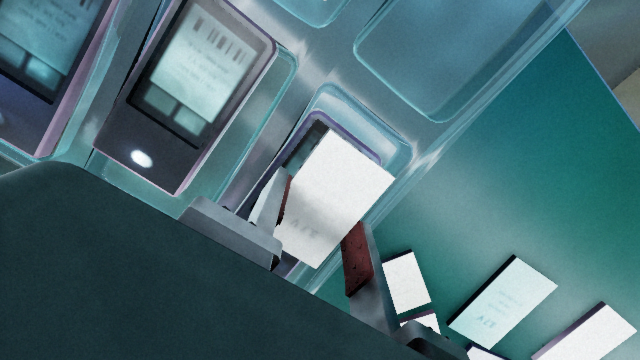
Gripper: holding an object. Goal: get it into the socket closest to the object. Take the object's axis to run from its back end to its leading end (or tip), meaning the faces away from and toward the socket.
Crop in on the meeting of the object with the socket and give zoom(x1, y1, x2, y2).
zoom(220, 50, 440, 270)
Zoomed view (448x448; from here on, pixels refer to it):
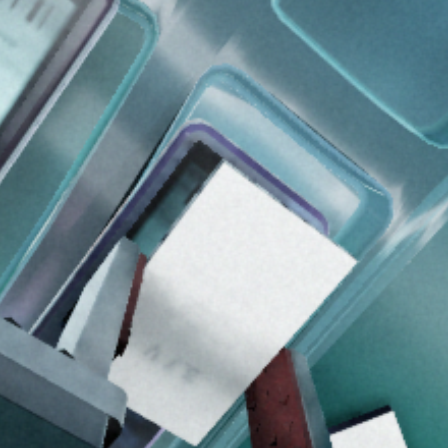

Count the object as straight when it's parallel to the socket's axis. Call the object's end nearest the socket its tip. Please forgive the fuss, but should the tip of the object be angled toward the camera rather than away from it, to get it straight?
No

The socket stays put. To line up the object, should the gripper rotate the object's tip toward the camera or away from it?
Rotate the tip 3° away from the camera.

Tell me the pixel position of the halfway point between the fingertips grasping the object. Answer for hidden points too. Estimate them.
(198, 324)

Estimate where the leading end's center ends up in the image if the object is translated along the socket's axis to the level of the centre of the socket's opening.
(203, 281)

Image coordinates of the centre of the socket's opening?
(185, 279)

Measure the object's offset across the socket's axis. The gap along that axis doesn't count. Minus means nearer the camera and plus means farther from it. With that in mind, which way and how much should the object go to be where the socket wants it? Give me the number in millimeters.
-1.3 mm

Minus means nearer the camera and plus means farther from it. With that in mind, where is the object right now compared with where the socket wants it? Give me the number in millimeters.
+1.3 mm

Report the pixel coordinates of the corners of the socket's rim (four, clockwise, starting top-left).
(197, 136), (318, 230), (174, 401), (56, 326)

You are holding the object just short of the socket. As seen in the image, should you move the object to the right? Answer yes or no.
No

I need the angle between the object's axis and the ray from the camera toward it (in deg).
26 degrees

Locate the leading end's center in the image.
(207, 310)

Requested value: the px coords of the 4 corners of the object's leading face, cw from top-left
(222, 158), (352, 255), (194, 436), (68, 362)

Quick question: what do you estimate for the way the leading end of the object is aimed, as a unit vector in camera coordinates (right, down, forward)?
[-0.06, -0.36, 0.93]

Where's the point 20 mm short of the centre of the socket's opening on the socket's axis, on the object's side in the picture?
(187, 305)

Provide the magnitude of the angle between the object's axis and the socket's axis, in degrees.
3 degrees
